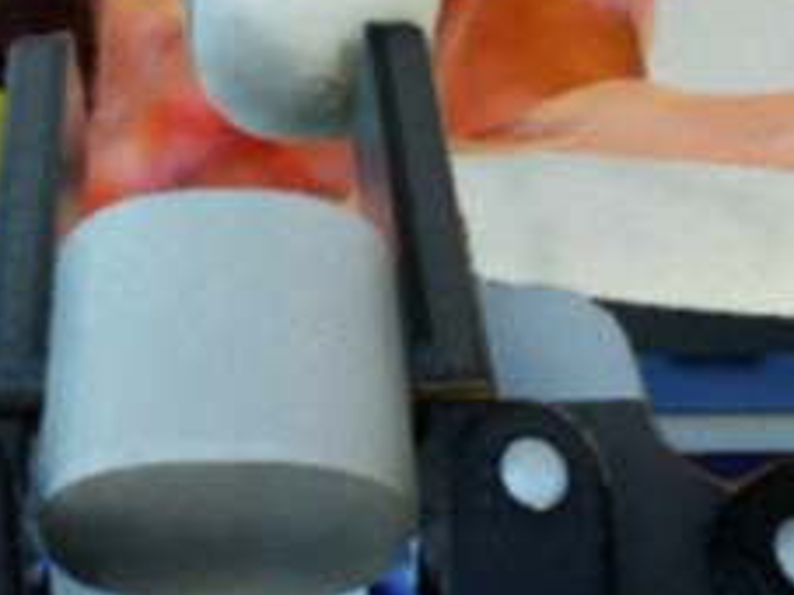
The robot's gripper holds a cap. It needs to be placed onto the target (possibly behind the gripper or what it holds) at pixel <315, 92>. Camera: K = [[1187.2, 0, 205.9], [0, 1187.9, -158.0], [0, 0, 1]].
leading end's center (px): (224, 301)
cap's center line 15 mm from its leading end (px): (225, 472)
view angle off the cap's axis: 67°
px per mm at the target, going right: 9.4
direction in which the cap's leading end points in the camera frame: [0.00, -0.71, 0.70]
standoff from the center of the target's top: 22.1 mm
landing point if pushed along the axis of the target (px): (224, 103)

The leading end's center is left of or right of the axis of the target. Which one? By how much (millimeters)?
9.8 mm left

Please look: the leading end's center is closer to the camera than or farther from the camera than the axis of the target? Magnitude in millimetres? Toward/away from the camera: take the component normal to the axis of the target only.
1.8 mm farther

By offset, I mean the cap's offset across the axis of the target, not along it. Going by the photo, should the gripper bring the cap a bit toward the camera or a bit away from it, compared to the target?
A bit toward the camera, 1.8 mm.

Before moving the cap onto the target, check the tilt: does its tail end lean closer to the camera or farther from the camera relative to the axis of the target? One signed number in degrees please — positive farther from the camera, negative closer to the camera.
1

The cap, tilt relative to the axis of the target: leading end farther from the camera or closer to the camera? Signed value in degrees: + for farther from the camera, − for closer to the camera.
-1
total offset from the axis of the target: 10.0 mm
